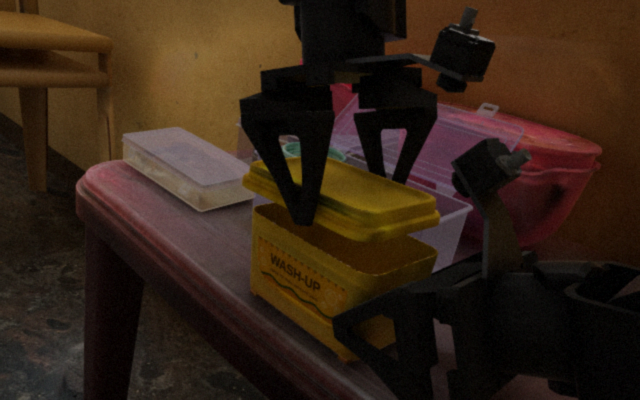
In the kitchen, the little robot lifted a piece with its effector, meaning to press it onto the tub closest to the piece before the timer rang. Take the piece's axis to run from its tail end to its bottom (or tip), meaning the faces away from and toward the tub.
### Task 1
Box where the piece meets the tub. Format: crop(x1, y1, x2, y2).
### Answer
crop(170, 40, 530, 400)
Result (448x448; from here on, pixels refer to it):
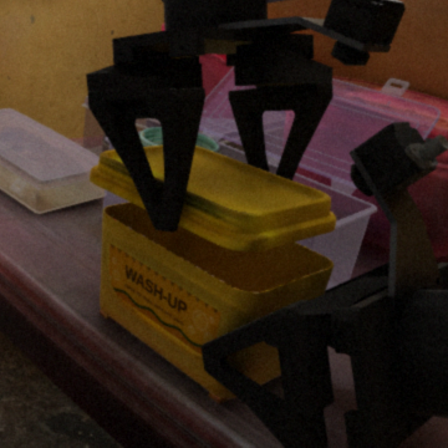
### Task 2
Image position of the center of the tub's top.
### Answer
(214, 235)
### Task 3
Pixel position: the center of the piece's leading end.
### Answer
(207, 202)
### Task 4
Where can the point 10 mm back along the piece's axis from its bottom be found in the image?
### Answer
(209, 186)
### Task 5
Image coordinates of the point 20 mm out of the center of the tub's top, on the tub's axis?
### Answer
(220, 204)
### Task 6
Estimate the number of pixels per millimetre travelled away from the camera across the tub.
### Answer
0.6
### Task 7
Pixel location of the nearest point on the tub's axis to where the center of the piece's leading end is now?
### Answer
(219, 206)
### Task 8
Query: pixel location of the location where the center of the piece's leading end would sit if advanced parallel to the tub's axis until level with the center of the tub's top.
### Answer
(202, 231)
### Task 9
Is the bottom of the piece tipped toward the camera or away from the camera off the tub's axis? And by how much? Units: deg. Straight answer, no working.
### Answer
1° toward
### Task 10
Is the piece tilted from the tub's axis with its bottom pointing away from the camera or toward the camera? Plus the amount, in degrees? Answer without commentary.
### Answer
1° toward
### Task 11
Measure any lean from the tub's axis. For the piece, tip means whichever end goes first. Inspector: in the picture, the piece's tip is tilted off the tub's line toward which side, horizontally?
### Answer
Right
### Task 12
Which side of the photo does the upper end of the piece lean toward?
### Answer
The left.
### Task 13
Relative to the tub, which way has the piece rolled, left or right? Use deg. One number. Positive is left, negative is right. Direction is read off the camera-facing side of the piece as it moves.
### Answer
1
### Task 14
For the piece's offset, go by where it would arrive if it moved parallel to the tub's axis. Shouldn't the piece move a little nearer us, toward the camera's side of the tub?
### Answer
Yes
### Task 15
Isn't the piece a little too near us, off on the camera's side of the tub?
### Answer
No
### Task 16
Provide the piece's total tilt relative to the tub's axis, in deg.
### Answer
2
